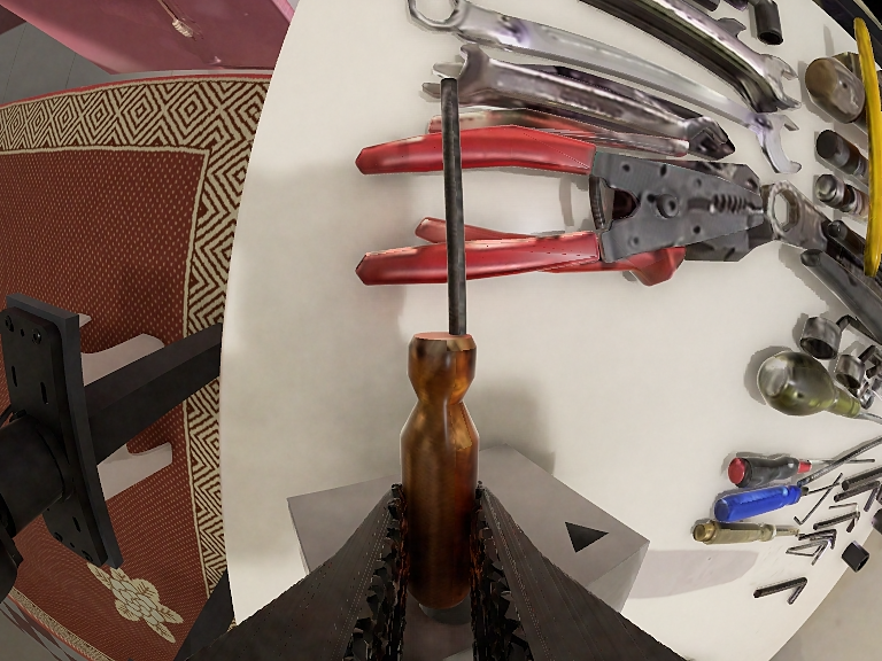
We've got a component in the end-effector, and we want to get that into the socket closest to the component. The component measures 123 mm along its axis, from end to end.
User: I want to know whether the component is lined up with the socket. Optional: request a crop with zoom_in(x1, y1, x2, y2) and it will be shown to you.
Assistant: zoom_in(260, 291, 630, 661)
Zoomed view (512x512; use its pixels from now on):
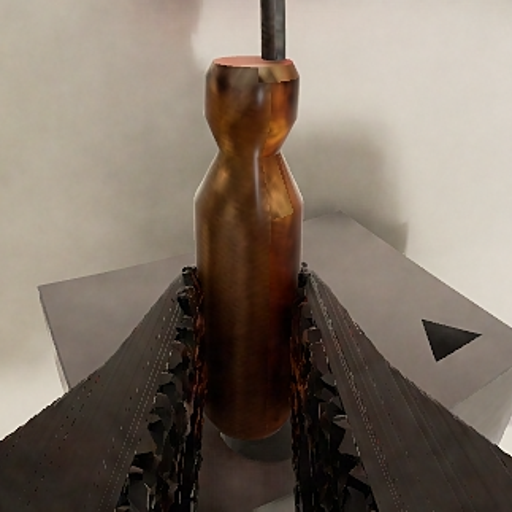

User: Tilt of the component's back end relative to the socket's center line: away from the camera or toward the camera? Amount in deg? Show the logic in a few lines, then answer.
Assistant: If it were straight, the component would be seen about 40° from end-on
It's seen about 46° from end-on
Its back end leans 46 - 40 = 6° away from the camera, so its leading end points toward the camera
Answer: Away, 6 degrees

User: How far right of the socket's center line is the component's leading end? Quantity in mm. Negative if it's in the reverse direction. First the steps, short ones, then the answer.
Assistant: Leading end at (247, 414), socket at (267, 425)
Gap along the axis ≈ 3.7 mm
Pushed straight in, it lands at (247, 425)
Its miss has a component of 19.8 px left
Scale that way ≈ 5.22 px/mm
Offset = 19.8 / 5.22 = 3.8 mm
Answer: -3.8

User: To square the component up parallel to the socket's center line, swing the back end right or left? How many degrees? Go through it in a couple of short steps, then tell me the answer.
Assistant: Leading end at (247, 414)
50 mm back along its center line: (250, 171)
If it were straight, that would be at (248, 185)
The difference has a component of 0.3 px right
At about 6.8 px/mm, that's 0.3 / 6.8 = 0.0 mm
Its back end leans asin(0.0 / 50) = 0° that way
Answer: 0 degrees
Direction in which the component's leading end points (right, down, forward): [-0.01, 0.99, 0.12]
